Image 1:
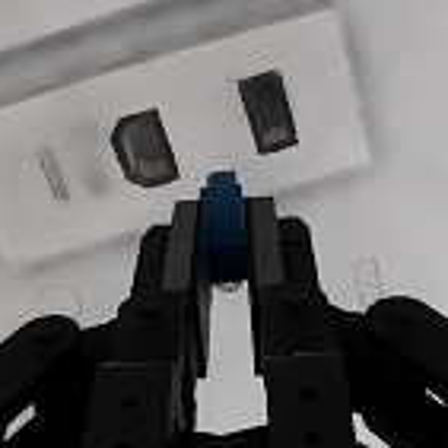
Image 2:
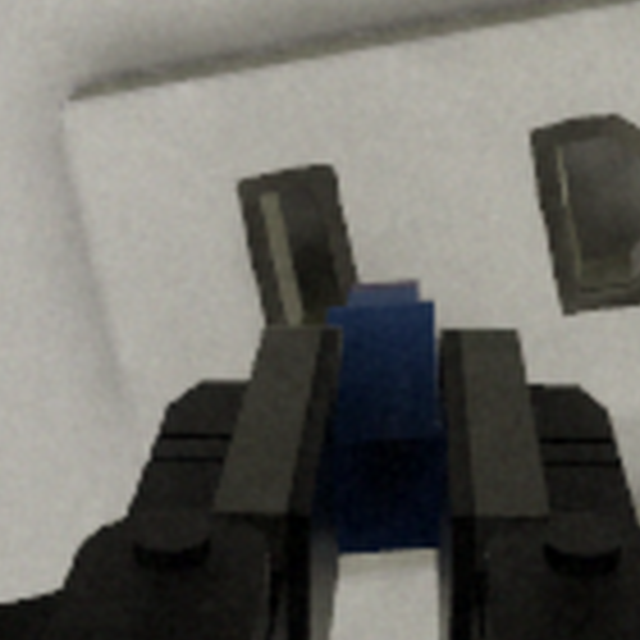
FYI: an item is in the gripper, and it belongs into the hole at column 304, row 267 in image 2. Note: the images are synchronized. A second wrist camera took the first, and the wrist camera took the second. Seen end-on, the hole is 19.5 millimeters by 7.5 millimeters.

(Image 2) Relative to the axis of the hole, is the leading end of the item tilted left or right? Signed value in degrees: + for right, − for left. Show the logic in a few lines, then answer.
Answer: Leading end at [392, 373]
20 mm back along its center line: [388, 463]
If it were straight, that would be at [370, 466]
The difference has a component of 16.8 px right
At about 11.81 px/mm, that's 16.8 / 11.81 = 1.4 mm
Its back end leans asin(1.4 / 20) = 4° that way, so its leading end points left
Final answer: -4
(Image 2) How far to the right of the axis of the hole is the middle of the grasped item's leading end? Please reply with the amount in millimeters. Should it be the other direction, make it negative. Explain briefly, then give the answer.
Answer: Leading end at [392, 373], hole at [304, 267]
Gap along the axis ≈ 41.7 mm
Pushed straight in, it lands at [426, 234]
Its miss has a component of 105.1 px right
Scale that way ≈ 8.38 px/mm
Offset = 105.1 / 8.38 = 12.5 mm
Final answer: 12.5
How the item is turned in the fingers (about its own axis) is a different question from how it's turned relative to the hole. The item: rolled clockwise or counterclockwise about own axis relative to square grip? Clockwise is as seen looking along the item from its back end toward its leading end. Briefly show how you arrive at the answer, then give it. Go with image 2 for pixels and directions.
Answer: Across its leading end, its midline runs from [358, 376] to [426, 370]
Square in the fingers, that would run from [358, 373] to [426, 373]
So it's rolled about 6° counterclockwise
Final answer: counterclockwise
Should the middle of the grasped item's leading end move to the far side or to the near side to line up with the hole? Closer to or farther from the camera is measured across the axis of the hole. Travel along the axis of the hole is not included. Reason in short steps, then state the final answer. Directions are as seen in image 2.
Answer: Image 2: leading end at [392, 373], hole at [304, 267]
Image 1: leading end at [228, 204], hole at [268, 113]
Let g be the gap along the axis, d the offset away from image 2's camera, and s the offset to the right in image 2
s ≈ 12.6 mm
In image 2 it looks 6.0 mm out along the axis: 0.36 g + 0.93 d - 0.08 s = 6.0
In image 1 it looks 18.3 mm out along the axis: 0.4 g - 0.8 d - 0.44 s = 18.3
Solving: g = 42.1 mm, d = -8.8 mm
Final answer: far side
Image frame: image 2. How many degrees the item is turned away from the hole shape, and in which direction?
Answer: 6° clockwise
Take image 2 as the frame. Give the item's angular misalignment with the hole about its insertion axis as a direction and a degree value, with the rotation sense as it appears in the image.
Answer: clockwise 6 deg
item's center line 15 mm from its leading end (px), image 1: [227, 238]
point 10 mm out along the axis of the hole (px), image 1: [272, 127]
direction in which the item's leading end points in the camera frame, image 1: [-0.06, -0.55, 0.83]
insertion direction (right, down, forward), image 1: [-0.14, -0.53, 0.83]
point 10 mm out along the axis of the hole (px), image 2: [291, 296]
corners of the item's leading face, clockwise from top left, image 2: [349, 284], [418, 279], [434, 460], [367, 466]
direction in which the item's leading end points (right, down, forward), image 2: [-0.02, -0.17, 0.98]
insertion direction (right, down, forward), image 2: [0.06, -0.19, 0.98]
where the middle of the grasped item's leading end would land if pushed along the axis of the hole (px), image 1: [218, 133]
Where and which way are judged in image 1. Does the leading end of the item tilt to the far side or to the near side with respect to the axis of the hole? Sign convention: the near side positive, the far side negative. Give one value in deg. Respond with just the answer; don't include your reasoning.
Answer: 0
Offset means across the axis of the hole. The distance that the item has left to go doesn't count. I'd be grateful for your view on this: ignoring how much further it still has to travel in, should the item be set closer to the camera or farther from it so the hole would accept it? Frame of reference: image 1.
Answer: closer
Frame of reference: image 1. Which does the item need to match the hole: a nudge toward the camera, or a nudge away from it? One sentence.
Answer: It needs a nudge toward the camera.
